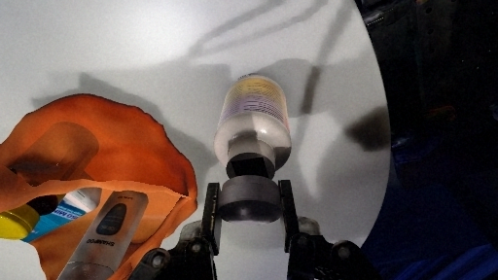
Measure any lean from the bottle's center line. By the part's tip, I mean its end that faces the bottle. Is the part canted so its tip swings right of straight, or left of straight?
Left

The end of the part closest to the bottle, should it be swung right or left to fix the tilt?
It should be swung right.

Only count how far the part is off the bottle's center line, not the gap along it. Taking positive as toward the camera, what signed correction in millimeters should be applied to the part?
+8.7 mm

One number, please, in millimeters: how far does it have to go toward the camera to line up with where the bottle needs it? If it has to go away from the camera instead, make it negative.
+8.7 mm

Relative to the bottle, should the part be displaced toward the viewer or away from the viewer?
Toward the viewer

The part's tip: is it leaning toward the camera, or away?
toward

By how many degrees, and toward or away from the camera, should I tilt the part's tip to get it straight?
14 degrees, away from the camera.
